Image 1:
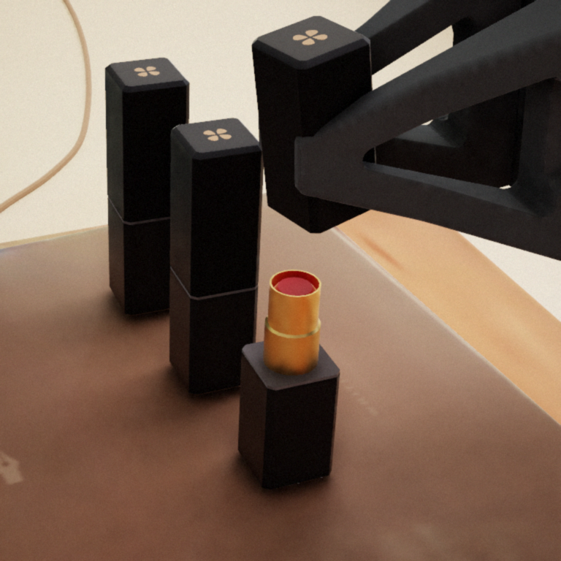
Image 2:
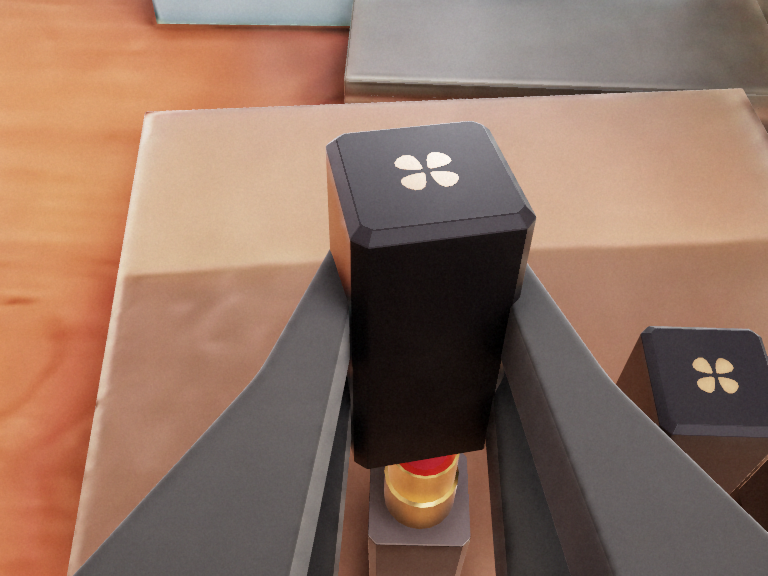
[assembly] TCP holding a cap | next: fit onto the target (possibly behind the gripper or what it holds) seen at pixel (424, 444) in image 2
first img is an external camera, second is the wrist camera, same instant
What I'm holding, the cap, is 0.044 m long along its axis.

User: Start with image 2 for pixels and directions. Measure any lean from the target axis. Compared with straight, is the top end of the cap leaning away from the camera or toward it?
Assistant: Away

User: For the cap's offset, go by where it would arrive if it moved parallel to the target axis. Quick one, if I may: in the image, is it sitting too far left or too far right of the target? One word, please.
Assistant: left

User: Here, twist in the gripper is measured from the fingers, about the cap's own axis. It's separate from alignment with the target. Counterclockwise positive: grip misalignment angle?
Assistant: +12.7°

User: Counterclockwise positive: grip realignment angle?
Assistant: -12.7°

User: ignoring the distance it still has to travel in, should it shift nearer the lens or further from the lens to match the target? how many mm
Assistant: further from the lens, 5 mm
